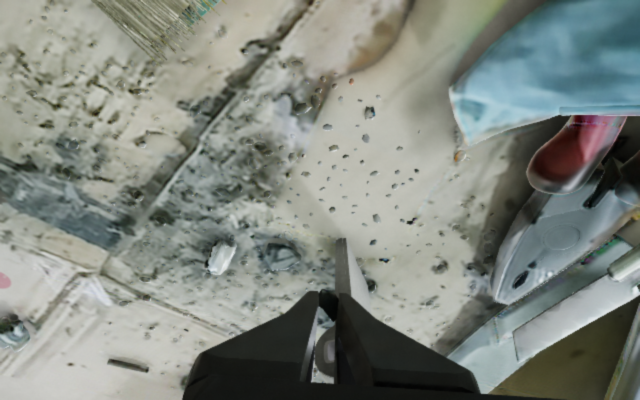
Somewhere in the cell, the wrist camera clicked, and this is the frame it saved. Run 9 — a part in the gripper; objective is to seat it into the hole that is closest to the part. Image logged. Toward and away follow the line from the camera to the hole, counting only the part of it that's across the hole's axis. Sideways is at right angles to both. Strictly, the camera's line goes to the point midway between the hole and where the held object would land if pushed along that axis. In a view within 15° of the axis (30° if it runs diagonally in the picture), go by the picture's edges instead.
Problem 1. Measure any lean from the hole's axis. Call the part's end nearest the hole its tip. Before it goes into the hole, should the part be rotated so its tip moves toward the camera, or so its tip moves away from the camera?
It should be rotated so its tip moves away from the camera.
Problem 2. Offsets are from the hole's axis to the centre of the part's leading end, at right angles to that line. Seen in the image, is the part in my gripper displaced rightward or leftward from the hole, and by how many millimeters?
Rightward, 1.8 mm
